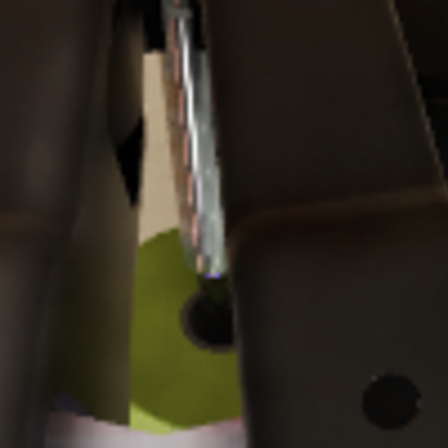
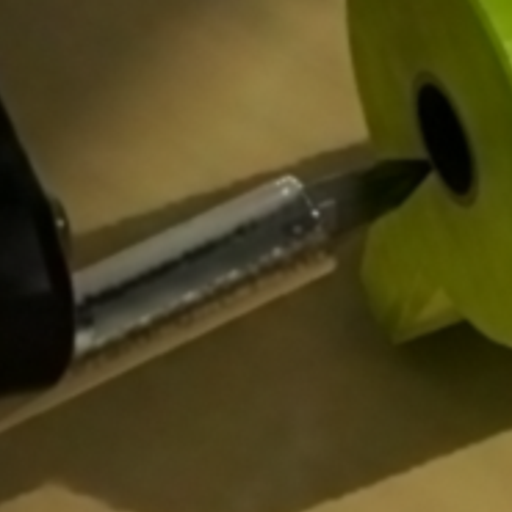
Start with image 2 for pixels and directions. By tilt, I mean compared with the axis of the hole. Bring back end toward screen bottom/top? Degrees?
Toward screen top, 7°
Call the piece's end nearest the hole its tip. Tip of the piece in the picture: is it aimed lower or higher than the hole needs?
higher
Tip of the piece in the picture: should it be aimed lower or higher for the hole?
lower
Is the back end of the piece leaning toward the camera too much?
No
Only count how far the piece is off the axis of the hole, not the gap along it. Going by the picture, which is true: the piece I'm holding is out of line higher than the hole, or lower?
lower
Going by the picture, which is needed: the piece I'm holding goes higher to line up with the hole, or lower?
higher
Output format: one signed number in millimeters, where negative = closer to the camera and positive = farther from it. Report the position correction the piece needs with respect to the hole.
-1.2
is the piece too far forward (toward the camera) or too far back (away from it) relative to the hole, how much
too far back, 1.2 mm
